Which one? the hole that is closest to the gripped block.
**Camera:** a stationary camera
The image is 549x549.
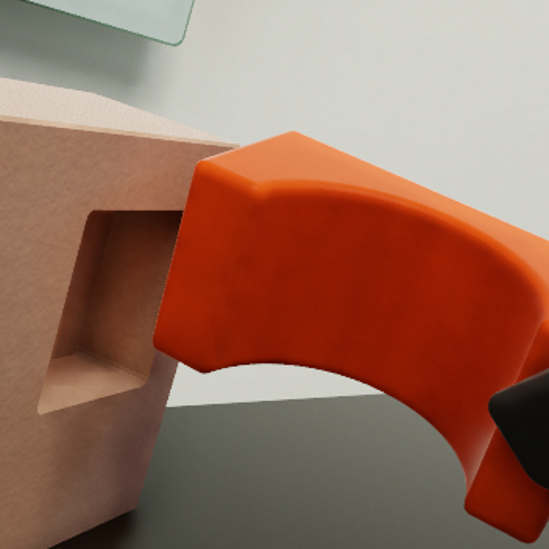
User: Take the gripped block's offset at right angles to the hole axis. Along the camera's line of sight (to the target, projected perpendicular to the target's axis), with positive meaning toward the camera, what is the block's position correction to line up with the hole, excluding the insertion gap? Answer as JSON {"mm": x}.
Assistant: {"mm": 1.4}
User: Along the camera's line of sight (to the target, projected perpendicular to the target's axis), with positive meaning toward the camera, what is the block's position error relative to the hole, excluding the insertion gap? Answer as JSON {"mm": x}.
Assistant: {"mm": -1.4}
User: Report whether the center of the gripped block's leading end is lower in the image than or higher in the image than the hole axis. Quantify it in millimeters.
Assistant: Higher, 15.8 mm
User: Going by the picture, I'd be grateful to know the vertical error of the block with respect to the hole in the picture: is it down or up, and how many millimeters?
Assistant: Up, 15.8 mm
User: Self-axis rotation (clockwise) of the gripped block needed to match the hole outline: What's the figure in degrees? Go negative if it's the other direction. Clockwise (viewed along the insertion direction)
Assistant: 12.5
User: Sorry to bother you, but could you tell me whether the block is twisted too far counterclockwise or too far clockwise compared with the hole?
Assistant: Counterclockwise
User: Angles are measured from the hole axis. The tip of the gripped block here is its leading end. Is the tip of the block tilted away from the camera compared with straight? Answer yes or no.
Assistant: no
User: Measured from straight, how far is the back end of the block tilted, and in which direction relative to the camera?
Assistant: 2.3°, away from the camera
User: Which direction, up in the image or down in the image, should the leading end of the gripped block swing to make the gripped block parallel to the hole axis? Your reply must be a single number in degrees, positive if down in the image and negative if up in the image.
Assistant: 4.0
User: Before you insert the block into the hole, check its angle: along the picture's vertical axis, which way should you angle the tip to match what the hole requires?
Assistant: Down
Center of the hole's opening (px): [120, 306]
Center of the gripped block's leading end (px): [221, 233]
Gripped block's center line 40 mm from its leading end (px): [463, 349]
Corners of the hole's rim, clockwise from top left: [88, 209], [195, 210], [146, 385], [35, 415]
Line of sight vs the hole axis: 61.4°
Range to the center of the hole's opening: 16.9 cm
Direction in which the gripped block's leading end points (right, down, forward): [-0.85, -0.43, 0.30]
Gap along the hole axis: 10.3 mm
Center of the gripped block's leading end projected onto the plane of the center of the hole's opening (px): [163, 211]
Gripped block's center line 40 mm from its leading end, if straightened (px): [470, 329]
